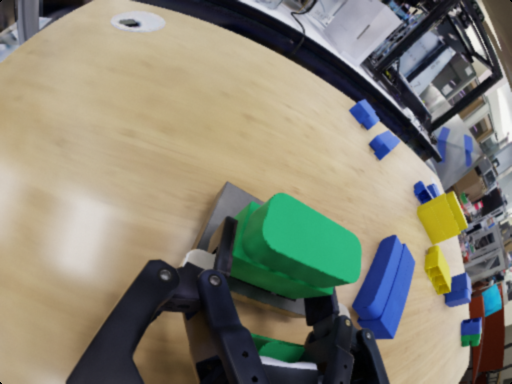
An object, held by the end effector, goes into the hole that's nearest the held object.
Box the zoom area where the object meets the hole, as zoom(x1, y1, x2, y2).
zoom(160, 130, 370, 340)
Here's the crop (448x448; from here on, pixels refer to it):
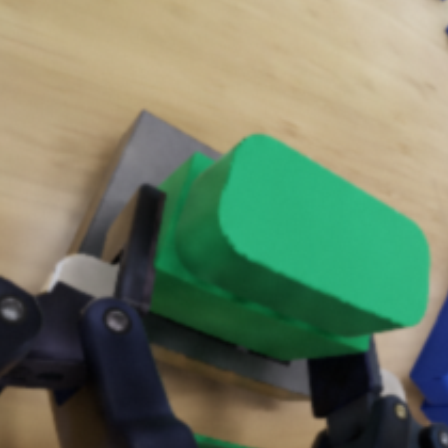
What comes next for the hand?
Move the object 2.0 mm toward the bottom of the picture and 3.7 mm to the far side. Then guide it straight in.
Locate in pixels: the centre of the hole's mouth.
[222, 289]
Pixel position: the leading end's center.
[215, 285]
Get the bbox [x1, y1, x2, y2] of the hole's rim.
[113, 202, 308, 366]
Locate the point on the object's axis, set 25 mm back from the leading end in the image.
[260, 269]
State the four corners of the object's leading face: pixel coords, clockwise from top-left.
[142, 199], [302, 276], [284, 361], [105, 291]
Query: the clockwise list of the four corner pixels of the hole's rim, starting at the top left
[150, 202], [308, 279], [289, 366], [113, 297]
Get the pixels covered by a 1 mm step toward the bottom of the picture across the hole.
3.1
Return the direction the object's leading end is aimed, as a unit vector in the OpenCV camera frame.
[-0.46, 0.44, 0.78]
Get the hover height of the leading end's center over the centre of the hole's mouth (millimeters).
3.2
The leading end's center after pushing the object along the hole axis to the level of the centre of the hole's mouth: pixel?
[210, 286]
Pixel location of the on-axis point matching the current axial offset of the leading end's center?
[227, 288]
